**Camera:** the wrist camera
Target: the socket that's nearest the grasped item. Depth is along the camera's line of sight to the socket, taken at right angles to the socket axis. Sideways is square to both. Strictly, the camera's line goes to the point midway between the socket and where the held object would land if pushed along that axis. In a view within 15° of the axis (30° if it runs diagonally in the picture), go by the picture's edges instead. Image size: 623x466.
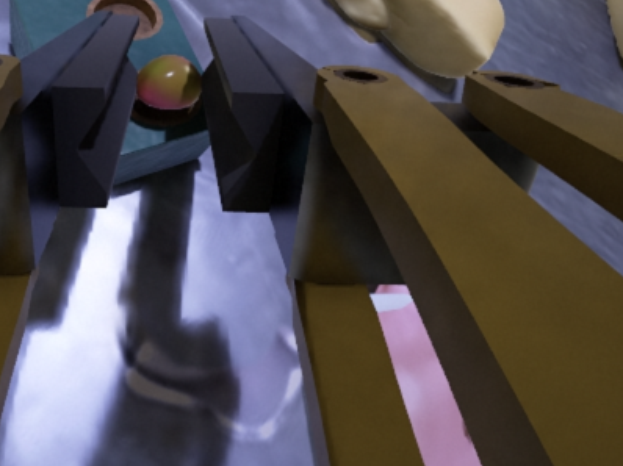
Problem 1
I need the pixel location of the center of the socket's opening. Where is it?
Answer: (162, 96)
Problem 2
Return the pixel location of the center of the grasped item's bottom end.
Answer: (166, 88)
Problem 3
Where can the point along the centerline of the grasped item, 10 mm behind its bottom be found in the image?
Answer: (176, 70)
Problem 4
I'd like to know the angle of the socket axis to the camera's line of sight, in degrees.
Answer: 34
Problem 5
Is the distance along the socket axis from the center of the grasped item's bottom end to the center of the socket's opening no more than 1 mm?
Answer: no
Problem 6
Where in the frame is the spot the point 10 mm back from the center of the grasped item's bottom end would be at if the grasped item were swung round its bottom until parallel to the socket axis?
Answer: (176, 70)
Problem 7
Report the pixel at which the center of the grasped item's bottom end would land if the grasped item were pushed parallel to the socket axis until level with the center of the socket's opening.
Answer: (158, 102)
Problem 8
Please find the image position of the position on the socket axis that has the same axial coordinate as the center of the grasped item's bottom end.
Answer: (170, 81)
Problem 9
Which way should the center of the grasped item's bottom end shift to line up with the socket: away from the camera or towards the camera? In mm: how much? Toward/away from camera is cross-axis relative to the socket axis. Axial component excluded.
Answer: 3 mm away
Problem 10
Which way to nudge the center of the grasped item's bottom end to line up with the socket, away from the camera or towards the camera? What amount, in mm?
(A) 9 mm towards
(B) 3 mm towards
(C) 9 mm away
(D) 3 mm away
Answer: D
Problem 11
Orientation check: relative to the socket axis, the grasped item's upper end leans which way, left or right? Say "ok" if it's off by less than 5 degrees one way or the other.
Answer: ok
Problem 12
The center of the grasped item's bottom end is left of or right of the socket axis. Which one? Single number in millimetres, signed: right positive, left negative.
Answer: 0
